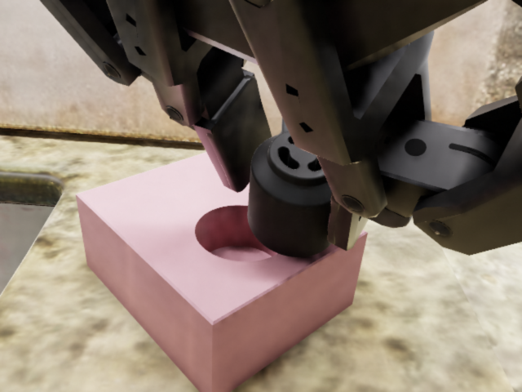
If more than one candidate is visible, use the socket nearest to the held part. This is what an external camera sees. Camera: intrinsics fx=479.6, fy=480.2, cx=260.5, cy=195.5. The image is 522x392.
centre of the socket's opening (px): (242, 230)
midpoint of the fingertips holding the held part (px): (298, 194)
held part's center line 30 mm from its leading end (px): (304, 155)
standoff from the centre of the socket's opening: 0.005 m
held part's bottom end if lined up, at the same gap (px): (242, 219)
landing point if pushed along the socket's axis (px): (291, 230)
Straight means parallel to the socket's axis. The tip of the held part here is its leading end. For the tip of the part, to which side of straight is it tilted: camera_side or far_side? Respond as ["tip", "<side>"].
["tip", "far_side"]
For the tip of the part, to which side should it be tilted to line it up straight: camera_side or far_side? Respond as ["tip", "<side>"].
["tip", "camera_side"]
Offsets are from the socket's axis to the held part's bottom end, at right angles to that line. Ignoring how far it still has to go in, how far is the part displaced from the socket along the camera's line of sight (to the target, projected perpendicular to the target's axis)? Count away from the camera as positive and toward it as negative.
+3 mm
